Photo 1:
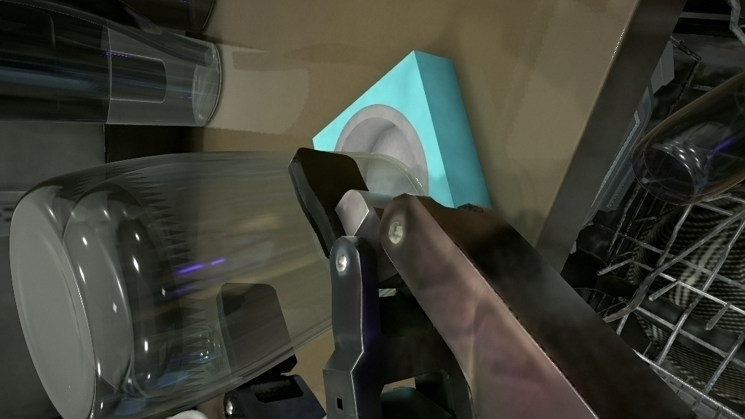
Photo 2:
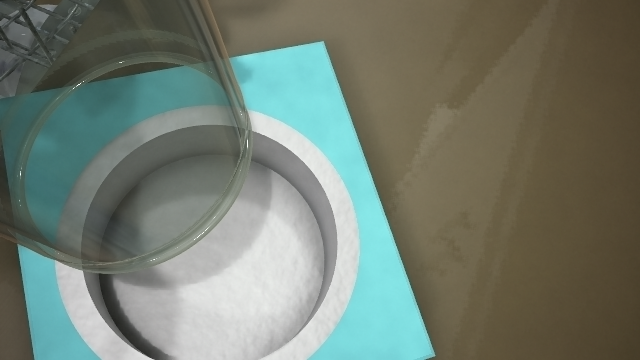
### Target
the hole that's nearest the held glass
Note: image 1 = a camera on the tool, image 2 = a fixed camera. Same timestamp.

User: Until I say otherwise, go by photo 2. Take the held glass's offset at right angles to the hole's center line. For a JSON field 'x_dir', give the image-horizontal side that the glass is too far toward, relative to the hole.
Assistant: left
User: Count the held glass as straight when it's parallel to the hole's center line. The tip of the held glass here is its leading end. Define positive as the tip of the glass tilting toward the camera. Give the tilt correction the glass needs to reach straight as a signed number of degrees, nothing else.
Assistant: -9
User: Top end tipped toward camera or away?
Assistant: away
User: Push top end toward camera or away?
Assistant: toward
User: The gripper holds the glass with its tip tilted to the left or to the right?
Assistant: The tip is tilted to the right.
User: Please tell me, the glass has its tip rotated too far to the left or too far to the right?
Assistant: Too far to the right.
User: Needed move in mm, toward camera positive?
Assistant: 23 mm
